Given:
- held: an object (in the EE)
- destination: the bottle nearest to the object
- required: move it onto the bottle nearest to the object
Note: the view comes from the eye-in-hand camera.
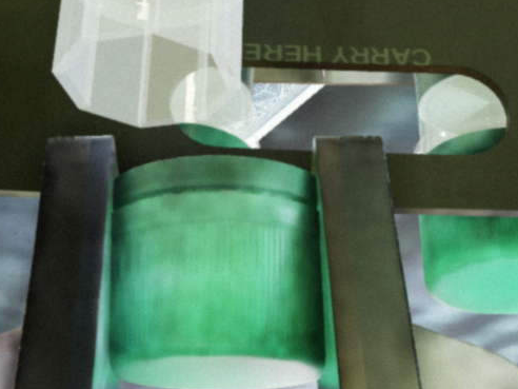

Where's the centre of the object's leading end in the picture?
(216, 194)
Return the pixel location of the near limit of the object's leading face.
(223, 154)
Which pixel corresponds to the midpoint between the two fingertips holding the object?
(215, 186)
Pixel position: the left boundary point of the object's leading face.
(107, 192)
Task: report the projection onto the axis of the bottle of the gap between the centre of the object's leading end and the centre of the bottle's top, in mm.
8.7 mm
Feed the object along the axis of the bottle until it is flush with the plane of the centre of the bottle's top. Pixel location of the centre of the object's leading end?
(218, 129)
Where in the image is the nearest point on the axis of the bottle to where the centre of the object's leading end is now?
(142, 149)
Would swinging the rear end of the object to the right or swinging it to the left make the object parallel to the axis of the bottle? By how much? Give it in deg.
Left, 2°
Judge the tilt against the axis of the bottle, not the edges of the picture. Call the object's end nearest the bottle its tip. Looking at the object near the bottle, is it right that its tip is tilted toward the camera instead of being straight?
Yes
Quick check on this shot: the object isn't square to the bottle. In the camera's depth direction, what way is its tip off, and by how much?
Toward the camera, 7°
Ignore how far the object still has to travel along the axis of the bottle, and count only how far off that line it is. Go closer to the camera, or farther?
Closer.
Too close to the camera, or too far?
Too far.
